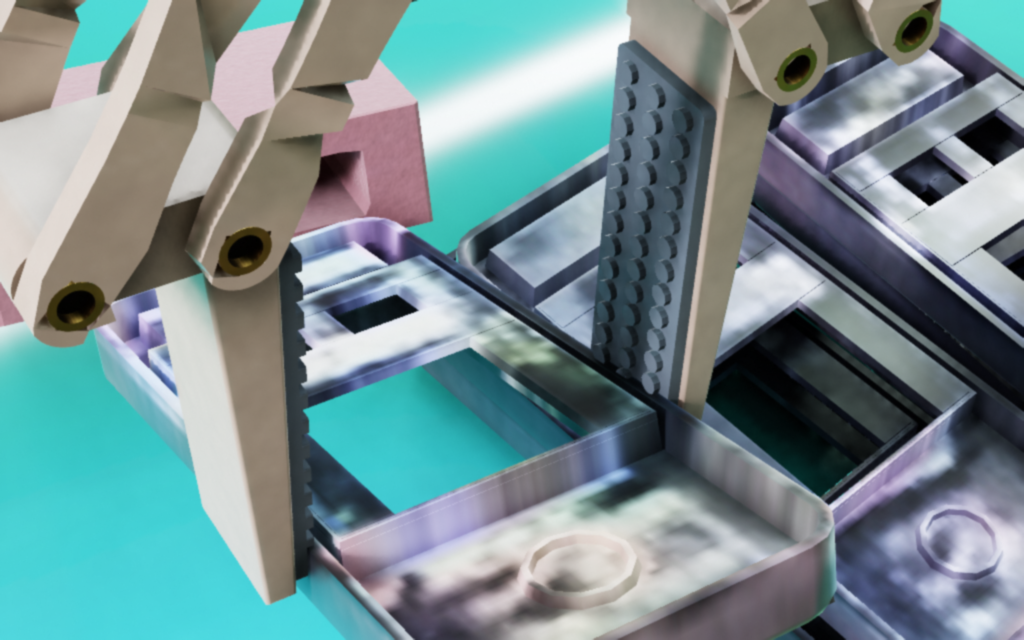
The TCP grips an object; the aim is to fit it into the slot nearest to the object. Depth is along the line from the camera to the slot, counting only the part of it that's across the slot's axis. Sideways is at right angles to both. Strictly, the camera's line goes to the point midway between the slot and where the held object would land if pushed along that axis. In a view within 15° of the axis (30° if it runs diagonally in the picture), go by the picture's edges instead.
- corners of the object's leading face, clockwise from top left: (96, 303), (361, 215), (370, 274), (111, 365)
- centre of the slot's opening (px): (212, 217)
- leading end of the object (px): (239, 288)
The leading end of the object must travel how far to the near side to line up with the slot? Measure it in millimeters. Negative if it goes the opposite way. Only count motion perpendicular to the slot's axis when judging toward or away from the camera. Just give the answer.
8.9
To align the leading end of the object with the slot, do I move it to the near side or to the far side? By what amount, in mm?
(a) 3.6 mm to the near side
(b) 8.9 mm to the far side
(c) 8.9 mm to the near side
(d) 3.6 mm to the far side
c
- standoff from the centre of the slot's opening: 11.4 mm
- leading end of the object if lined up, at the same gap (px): (226, 242)
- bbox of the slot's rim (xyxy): [42, 147, 372, 289]
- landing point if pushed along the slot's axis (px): (225, 262)
